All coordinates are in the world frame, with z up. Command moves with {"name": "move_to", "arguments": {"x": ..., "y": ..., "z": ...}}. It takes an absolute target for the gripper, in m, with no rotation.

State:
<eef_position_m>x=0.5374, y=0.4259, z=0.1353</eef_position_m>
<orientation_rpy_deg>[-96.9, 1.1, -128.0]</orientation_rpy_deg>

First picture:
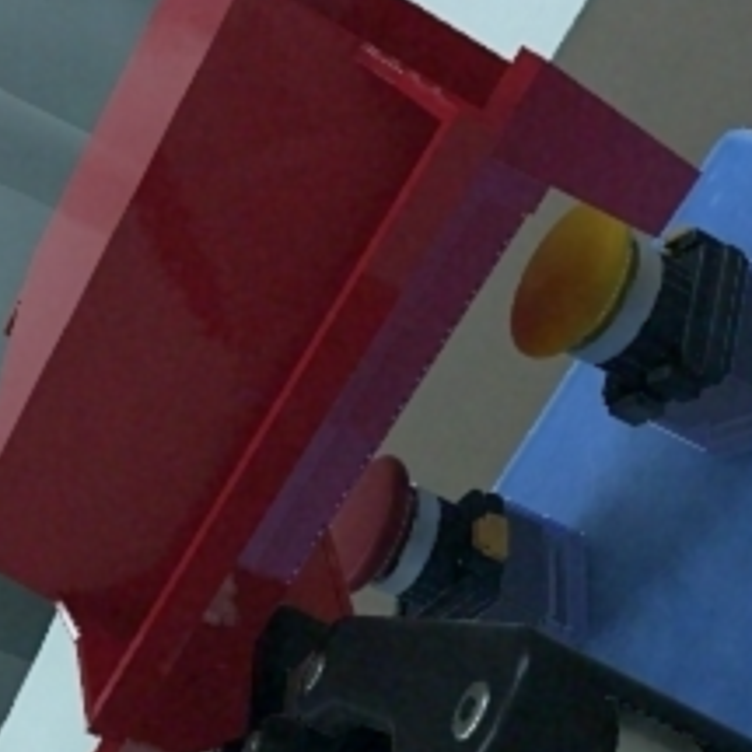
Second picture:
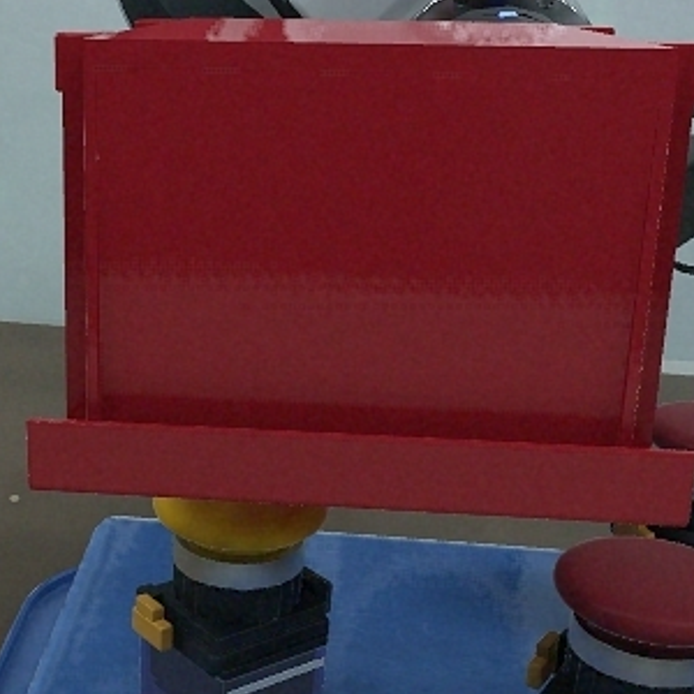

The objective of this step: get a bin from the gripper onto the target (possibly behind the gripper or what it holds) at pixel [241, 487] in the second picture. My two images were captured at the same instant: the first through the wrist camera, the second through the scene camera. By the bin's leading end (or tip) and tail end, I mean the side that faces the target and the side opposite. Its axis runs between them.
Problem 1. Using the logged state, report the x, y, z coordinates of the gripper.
x=0.5374, y=0.4259, z=0.1353

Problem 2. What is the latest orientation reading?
[-96.9, 1.1, -128.0]

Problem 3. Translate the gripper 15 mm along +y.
{"name": "move_to", "arguments": {"x": 0.5374, "y": 0.4409, "z": 0.1353}}
